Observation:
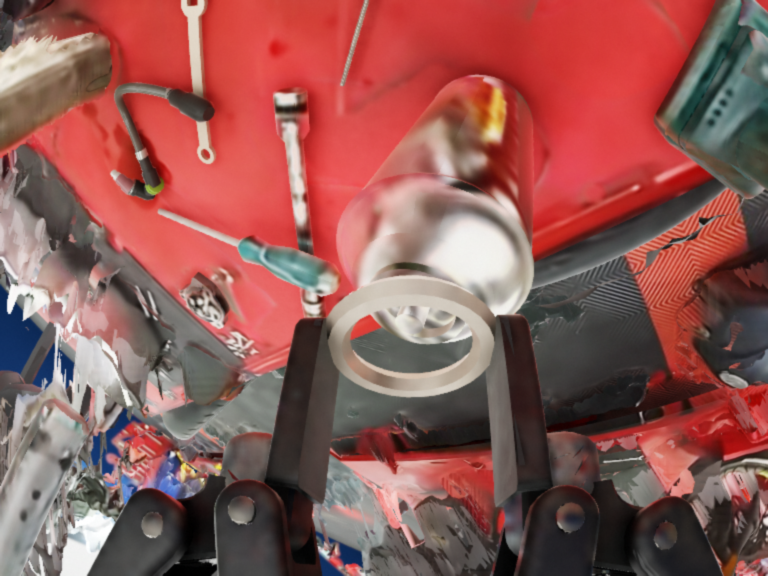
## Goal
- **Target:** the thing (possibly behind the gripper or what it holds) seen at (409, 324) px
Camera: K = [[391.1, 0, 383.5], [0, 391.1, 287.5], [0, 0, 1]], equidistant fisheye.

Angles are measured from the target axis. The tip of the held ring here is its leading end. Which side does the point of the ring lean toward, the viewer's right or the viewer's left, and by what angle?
The viewer's left, 15°
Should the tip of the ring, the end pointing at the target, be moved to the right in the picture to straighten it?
Yes
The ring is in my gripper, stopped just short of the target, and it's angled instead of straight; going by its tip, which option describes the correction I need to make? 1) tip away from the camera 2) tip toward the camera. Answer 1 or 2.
2
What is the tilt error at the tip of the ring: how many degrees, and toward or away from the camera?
4° away from the camera
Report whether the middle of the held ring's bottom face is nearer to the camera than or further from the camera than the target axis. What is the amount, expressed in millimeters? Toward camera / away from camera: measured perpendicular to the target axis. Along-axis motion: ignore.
nearer, 10 mm
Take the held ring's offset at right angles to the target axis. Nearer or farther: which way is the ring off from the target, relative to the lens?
Nearer
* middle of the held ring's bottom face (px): (411, 335)
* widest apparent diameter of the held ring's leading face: 167 px
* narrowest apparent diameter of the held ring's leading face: 109 px
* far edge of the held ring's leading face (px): (395, 380)
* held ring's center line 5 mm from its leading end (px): (411, 352)
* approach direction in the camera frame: [0.32, -0.66, 0.68]
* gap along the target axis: 12 mm
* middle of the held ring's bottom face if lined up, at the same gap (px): (396, 356)
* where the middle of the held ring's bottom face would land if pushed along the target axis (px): (423, 302)
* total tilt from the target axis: 15 degrees
